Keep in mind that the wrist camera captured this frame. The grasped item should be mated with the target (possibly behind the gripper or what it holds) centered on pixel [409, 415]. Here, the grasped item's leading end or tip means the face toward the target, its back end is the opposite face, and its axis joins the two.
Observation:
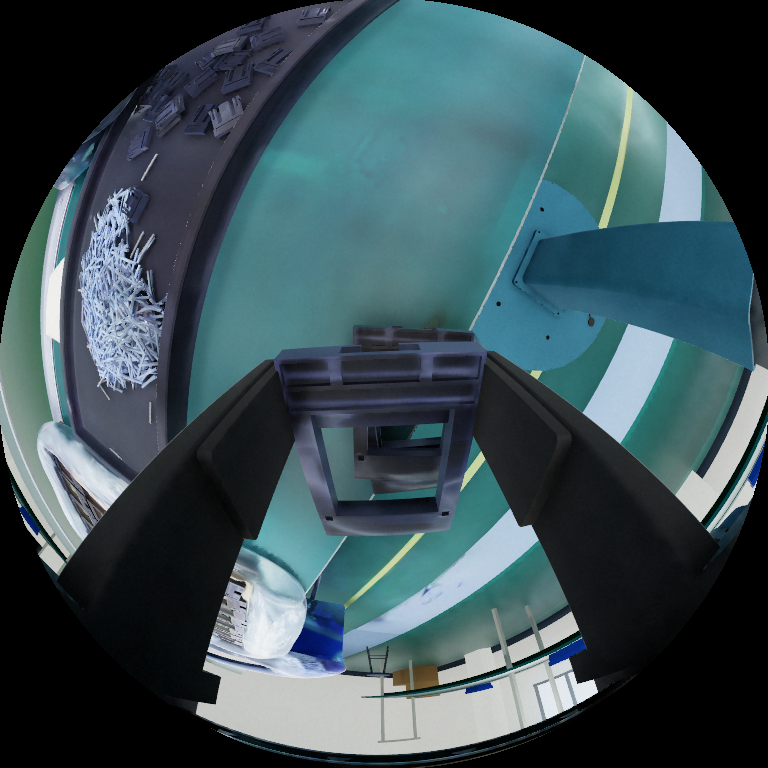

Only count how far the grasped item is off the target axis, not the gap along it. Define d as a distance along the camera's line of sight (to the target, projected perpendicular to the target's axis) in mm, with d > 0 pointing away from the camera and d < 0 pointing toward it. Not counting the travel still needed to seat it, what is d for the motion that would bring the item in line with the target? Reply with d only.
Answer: 5.0

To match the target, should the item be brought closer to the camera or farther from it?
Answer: Farther

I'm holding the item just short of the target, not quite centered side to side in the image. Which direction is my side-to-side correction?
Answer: Rightward.

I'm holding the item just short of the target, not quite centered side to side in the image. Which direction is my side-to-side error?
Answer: Leftward.

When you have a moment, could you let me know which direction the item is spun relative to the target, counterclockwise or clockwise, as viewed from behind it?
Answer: Counterclockwise

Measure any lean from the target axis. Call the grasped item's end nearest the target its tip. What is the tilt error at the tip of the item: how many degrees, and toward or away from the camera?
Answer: 7° toward the camera

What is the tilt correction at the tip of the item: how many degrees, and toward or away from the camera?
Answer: 7° away from the camera
